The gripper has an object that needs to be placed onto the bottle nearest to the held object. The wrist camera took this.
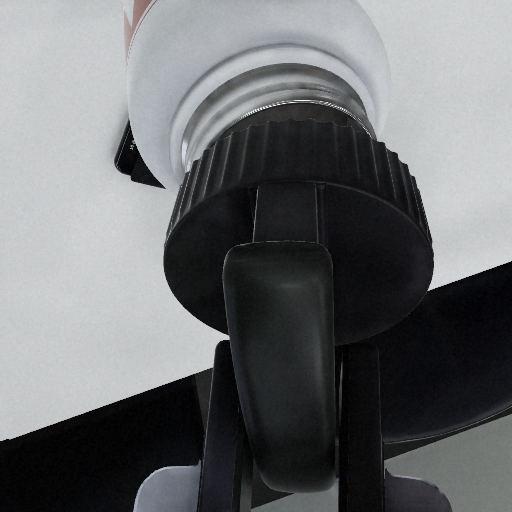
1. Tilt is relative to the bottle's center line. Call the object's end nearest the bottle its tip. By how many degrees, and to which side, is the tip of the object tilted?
14° to the right
